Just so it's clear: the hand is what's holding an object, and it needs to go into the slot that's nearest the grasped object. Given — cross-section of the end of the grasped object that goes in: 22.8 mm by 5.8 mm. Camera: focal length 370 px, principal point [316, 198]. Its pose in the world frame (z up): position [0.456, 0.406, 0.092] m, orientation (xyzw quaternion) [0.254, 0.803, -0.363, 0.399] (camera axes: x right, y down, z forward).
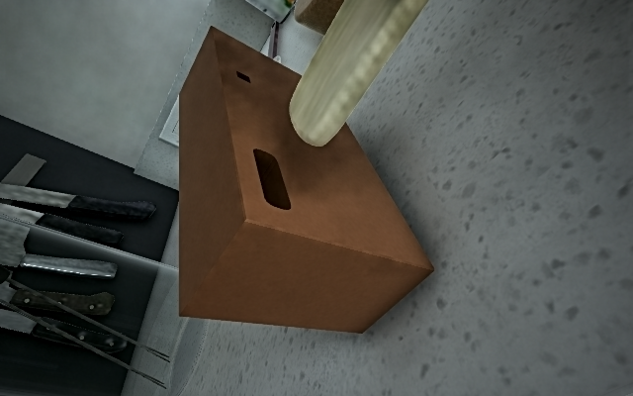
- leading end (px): [300, 133]
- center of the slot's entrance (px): [271, 177]
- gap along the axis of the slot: 0.0160 m
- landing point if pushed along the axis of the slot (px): [269, 177]
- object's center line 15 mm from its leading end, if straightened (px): [333, 84]

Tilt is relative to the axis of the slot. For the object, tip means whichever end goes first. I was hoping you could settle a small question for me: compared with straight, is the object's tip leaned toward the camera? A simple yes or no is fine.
Yes

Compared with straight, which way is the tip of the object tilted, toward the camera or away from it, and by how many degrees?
Toward the camera, 2°

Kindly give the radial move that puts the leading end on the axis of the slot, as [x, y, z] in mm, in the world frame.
[0.0, -0.7, -0.6]

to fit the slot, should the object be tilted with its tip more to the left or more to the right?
left

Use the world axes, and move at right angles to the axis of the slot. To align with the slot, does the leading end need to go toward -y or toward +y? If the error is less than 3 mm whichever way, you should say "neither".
neither

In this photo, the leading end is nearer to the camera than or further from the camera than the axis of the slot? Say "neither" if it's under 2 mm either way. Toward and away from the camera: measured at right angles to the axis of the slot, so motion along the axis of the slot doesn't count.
neither

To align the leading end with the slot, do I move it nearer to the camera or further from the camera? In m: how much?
0.0008 m further

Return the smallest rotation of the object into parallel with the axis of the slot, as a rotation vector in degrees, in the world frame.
[0, -1, -3]

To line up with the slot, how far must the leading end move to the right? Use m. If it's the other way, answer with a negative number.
0.0003

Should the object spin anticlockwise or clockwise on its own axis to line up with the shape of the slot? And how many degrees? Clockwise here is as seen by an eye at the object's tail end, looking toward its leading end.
2 degrees clockwise

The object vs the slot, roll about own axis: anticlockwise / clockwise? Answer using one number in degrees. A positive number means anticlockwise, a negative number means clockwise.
2
